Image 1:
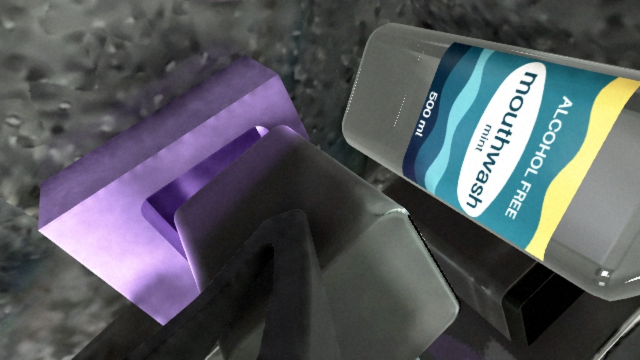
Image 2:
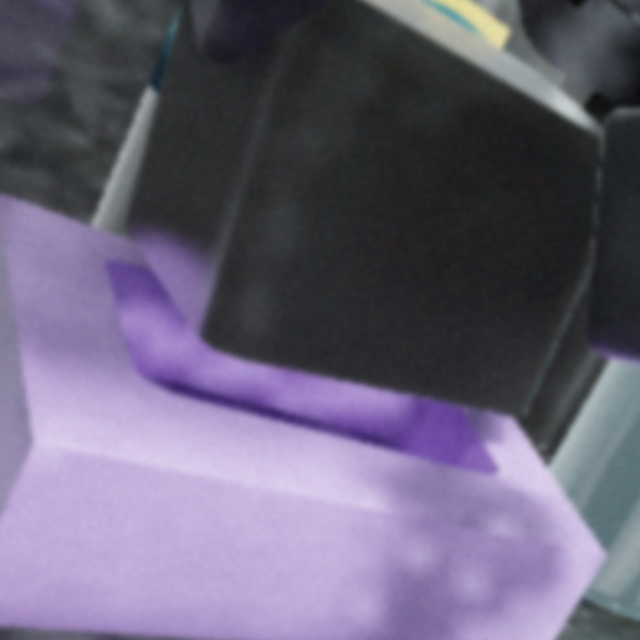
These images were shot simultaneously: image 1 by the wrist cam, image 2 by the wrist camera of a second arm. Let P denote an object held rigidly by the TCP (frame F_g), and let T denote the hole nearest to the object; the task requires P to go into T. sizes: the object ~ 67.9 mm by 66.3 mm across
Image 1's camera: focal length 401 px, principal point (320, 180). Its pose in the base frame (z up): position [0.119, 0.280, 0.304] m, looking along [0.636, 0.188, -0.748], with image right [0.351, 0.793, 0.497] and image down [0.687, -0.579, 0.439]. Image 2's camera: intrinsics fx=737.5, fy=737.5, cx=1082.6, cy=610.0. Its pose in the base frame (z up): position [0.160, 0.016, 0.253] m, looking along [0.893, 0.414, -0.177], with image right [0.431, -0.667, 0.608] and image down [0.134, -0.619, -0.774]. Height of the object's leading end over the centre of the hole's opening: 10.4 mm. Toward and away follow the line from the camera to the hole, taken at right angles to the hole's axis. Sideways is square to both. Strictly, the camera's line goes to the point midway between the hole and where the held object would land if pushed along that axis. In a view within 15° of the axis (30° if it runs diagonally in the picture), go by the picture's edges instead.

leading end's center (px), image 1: (269, 213)
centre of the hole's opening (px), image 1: (237, 211)
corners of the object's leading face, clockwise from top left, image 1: (166, 217), (283, 118), (350, 210), (257, 293)
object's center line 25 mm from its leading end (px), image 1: (289, 239)
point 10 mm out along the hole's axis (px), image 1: (245, 222)
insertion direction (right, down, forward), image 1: [-0.50, -0.44, 0.75]
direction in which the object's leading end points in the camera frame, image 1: [-0.46, -0.38, 0.80]
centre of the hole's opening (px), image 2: (321, 375)
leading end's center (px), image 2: (346, 330)
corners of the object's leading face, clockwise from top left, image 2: (115, 217), (438, 314), (534, 422), (207, 354)
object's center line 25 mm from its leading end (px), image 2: (375, 249)
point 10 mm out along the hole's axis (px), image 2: (337, 344)
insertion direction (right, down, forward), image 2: [-0.61, 0.77, 0.18]
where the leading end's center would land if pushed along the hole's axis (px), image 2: (330, 361)
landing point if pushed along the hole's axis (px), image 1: (261, 203)
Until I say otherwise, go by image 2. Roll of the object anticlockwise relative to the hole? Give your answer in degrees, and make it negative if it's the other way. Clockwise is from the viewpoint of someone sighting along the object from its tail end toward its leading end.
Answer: +7
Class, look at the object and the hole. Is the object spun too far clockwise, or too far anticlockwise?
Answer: anticlockwise
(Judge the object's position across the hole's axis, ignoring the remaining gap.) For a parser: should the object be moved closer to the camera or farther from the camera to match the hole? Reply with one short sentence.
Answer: It should be moved closer to the camera.
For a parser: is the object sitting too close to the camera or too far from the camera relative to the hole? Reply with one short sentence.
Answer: It is too far from the camera.
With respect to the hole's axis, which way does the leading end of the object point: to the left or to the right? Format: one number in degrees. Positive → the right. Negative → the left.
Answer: +5
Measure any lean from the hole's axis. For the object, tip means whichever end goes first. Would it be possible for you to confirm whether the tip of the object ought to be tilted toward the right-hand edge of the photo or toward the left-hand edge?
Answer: It ought to be tilted toward the left-hand edge.
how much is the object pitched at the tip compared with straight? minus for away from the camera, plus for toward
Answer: -2°
